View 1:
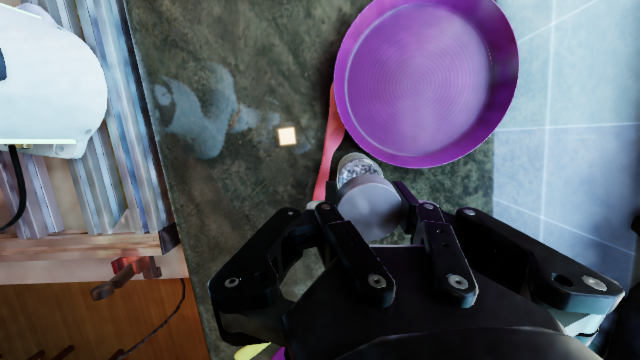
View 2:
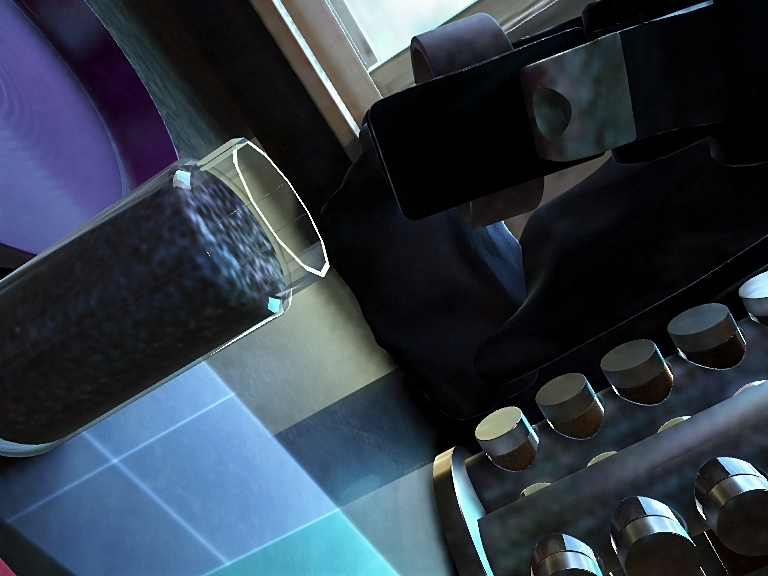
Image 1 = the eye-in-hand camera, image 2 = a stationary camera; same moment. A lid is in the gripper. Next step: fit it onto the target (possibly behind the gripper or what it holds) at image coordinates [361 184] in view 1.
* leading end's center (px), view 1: (365, 202)
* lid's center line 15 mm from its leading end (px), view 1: (369, 214)
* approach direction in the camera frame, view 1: [0.09, -0.18, 0.98]
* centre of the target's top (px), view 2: (284, 207)
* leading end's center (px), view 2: (440, 138)
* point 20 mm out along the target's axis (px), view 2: (357, 161)
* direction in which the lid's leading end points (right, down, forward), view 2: [-0.95, 0.32, 0.05]
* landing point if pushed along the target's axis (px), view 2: (297, 227)
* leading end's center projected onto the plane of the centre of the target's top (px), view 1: (360, 190)
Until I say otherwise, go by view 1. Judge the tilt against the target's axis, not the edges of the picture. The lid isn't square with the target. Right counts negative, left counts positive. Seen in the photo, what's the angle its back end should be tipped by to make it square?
4°
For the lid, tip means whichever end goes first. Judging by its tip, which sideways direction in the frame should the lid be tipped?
Right
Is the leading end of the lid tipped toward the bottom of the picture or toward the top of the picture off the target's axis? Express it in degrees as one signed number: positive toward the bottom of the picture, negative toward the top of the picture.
-13
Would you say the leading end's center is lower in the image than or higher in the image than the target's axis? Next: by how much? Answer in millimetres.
lower, 5 mm
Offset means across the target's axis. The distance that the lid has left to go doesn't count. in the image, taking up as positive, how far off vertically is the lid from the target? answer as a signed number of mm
-5 mm
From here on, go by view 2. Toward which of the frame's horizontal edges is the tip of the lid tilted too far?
Toward the top edge
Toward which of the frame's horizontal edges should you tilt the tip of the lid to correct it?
Toward the bottom edge
